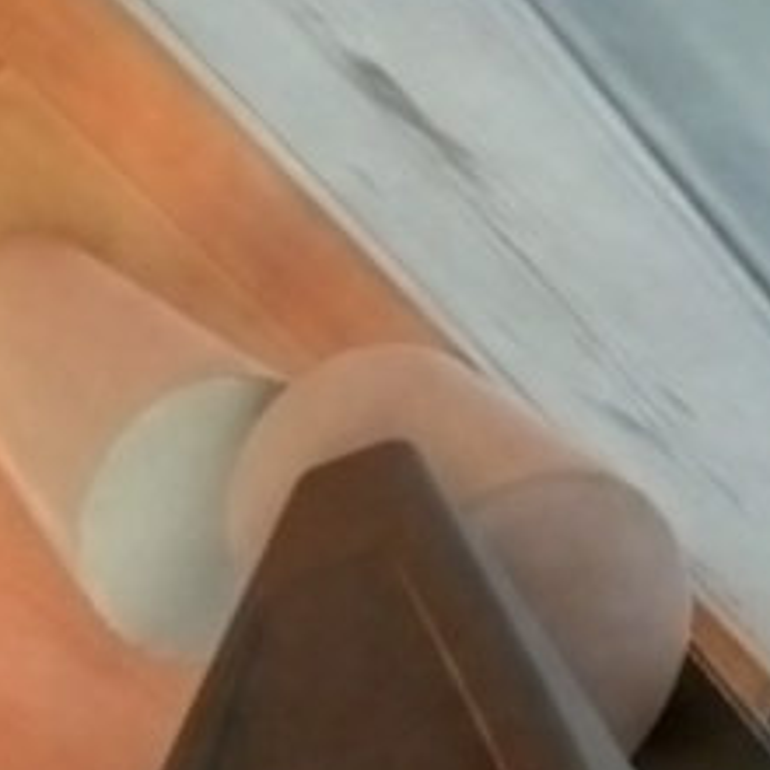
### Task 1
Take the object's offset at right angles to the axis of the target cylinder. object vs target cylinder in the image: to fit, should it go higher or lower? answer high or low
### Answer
low
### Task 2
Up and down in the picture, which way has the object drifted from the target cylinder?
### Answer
Up
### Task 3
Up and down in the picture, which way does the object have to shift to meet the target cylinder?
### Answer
Down
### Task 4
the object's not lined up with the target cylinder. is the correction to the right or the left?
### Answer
to the left
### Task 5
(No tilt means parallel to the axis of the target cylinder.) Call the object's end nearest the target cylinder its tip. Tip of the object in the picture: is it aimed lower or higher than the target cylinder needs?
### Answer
higher
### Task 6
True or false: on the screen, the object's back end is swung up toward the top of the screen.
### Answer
False
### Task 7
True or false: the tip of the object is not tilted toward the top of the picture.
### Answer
False
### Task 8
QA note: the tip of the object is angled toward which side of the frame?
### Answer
Right
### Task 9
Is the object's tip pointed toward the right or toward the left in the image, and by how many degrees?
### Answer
Toward the right, 4°
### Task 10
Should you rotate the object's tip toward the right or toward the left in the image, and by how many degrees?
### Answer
Toward the left, 4°
